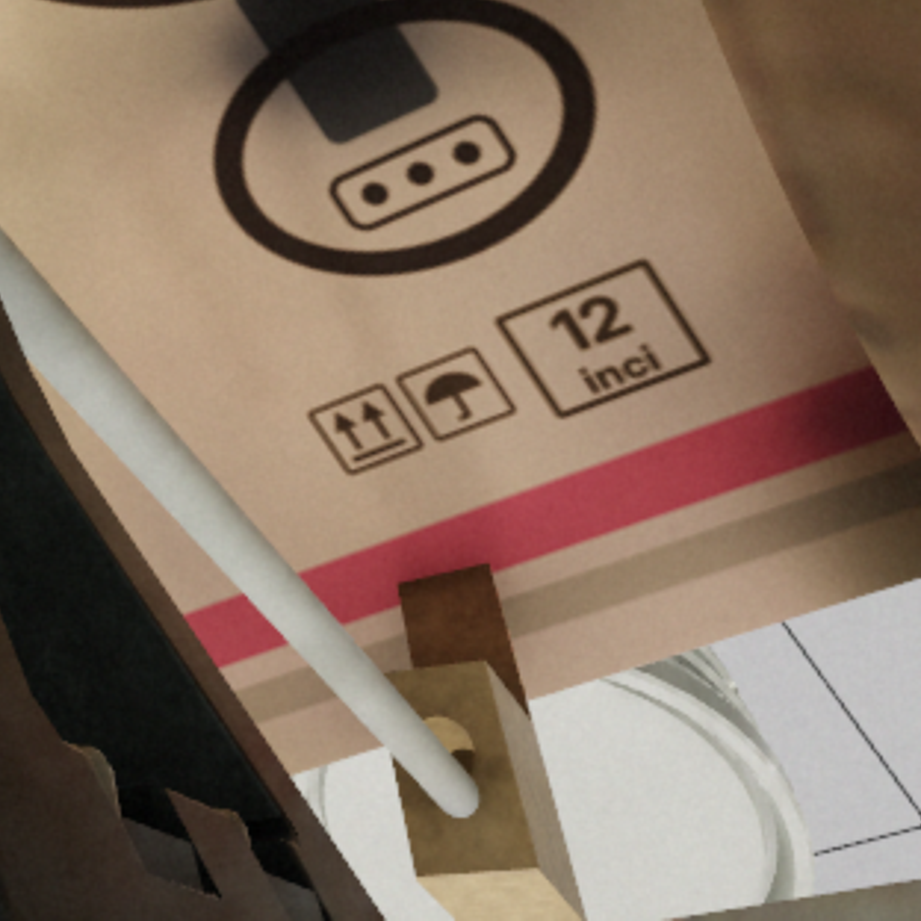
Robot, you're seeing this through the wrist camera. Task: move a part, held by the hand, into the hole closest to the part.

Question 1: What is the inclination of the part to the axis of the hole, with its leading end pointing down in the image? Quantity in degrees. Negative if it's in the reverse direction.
-3

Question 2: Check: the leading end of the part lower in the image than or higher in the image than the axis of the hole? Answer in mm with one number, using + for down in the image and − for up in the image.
6.9

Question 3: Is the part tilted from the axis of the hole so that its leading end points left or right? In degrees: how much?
Left, 1 deg

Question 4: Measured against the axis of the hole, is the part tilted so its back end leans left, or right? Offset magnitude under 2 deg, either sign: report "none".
none
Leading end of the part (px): [456, 792]
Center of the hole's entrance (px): [442, 751]
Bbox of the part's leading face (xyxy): [434, 767, 478, 817]
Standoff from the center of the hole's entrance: 1.4 mm
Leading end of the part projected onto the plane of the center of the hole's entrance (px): [458, 795]
